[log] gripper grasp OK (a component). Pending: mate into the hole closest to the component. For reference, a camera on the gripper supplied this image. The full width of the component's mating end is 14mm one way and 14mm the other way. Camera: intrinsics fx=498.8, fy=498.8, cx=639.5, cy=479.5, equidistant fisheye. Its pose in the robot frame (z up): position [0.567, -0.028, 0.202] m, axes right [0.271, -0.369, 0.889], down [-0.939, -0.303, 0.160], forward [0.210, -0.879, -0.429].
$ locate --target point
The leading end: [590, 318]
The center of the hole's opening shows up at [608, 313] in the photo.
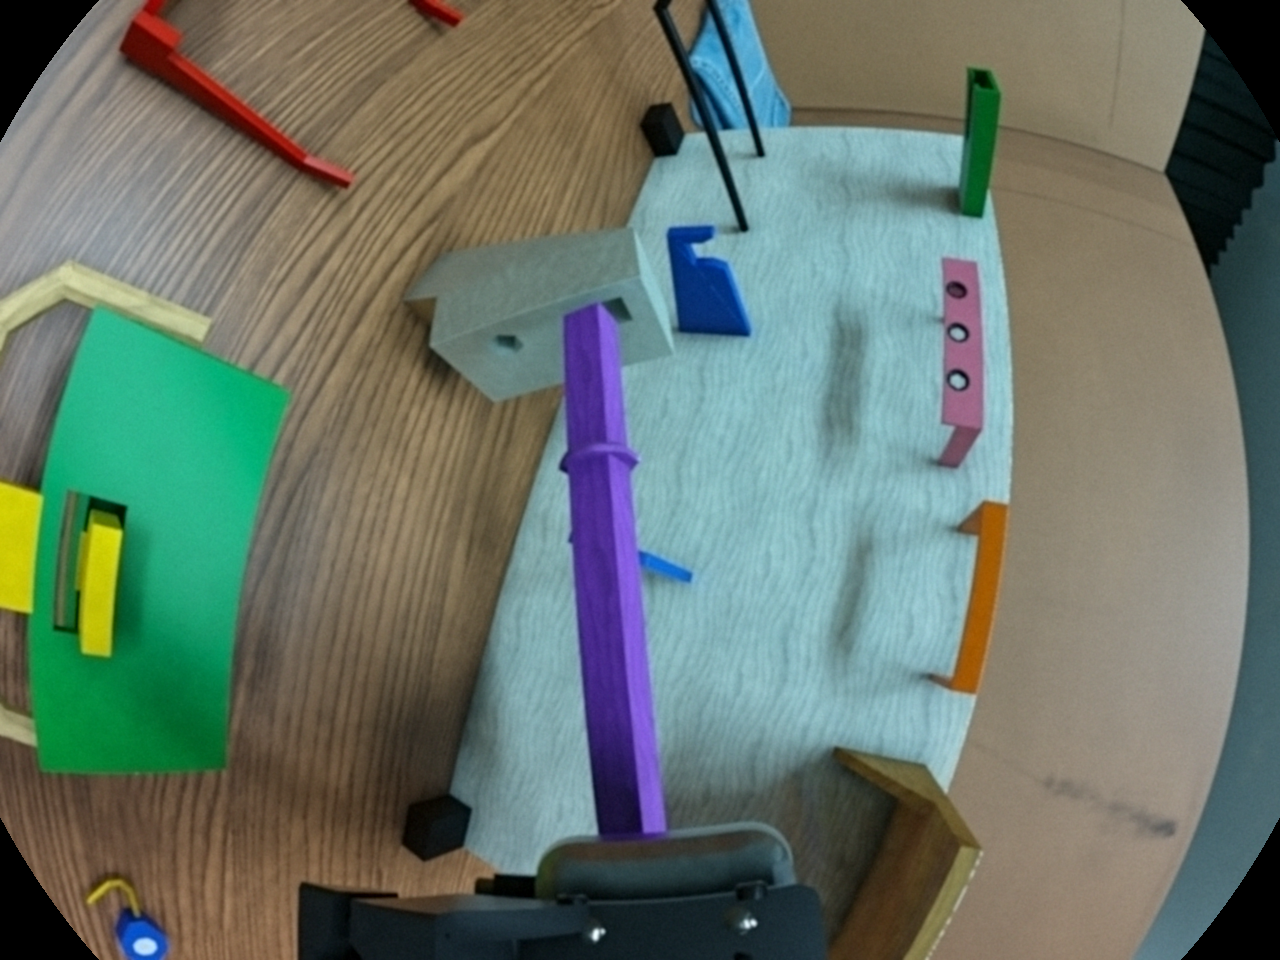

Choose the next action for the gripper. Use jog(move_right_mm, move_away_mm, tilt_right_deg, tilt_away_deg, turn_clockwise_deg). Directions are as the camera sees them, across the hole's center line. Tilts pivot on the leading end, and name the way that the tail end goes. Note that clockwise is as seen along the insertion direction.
jog(6.9, 10.5, 0, -1, 8)
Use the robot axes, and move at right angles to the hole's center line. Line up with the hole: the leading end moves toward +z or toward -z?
+z
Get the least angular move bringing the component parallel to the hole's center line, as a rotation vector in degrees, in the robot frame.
[0, 1, -1]
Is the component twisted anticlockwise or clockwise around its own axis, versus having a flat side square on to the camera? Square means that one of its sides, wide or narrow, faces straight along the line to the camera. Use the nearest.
Anticlockwise
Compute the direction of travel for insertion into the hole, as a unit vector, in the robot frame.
[0.92, 0.00, -0.39]
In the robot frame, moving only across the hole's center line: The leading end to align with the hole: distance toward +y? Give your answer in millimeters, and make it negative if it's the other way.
-12.3
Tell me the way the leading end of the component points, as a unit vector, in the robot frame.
[0.92, 0.02, -0.38]
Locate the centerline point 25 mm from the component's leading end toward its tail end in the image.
[593, 378]
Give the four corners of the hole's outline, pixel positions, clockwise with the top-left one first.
[582, 307], [621, 296], [633, 320], [597, 330]
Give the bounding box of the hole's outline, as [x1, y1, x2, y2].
[582, 296, 633, 330]
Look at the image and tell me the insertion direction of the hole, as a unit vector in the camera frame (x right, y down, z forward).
[-0.10, -0.93, 0.36]
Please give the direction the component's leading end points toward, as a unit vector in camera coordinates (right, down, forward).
[-0.09, -0.94, 0.34]
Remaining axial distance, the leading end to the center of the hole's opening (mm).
10.5 mm
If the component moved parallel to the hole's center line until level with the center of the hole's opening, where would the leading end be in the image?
[588, 296]
